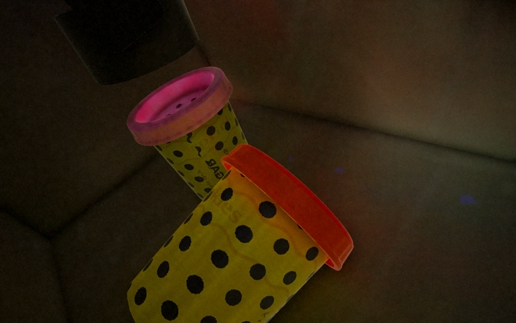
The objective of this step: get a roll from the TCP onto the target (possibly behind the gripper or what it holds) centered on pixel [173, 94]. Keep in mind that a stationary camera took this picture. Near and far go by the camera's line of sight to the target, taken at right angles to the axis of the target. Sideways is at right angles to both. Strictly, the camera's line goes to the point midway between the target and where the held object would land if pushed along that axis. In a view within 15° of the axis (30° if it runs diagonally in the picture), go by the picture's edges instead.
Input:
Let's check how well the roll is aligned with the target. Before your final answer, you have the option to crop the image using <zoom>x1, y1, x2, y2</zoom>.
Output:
<zoom>60, 0, 280, 220</zoom>
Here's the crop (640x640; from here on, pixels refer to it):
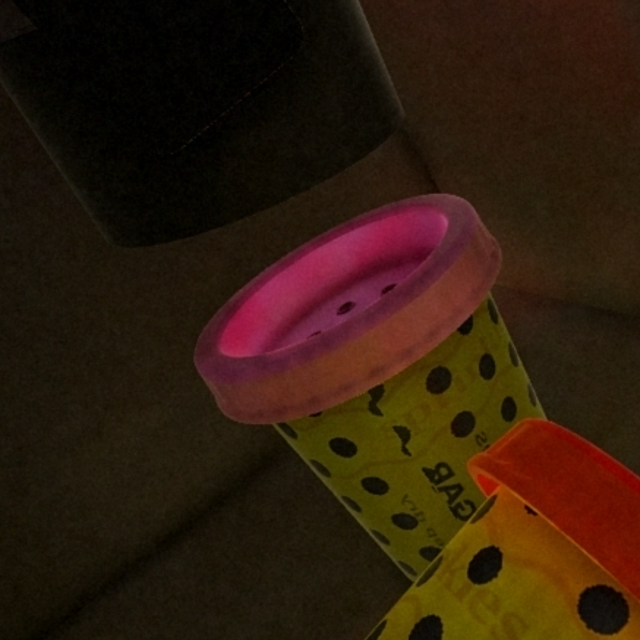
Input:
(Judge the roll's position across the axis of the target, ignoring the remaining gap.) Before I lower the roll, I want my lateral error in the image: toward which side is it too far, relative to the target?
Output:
The left.
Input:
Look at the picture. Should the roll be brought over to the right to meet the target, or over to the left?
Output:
right
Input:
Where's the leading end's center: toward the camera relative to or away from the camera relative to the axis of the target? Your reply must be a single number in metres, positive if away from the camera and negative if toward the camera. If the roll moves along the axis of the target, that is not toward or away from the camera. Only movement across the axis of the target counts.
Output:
-0.0001
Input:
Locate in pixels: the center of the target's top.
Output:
(330, 274)
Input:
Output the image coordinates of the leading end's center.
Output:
(259, 173)
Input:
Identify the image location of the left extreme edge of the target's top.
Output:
(189, 357)
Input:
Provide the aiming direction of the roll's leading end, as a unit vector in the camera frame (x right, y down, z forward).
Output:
[0.29, 0.76, 0.58]
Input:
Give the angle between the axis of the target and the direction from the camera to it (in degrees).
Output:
73 degrees
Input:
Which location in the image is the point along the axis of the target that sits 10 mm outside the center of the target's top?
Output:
(293, 218)
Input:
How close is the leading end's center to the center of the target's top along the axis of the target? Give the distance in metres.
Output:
0.0177 m
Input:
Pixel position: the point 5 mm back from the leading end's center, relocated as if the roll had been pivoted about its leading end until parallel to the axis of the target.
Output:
(238, 141)
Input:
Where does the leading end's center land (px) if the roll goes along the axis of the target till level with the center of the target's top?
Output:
(325, 277)
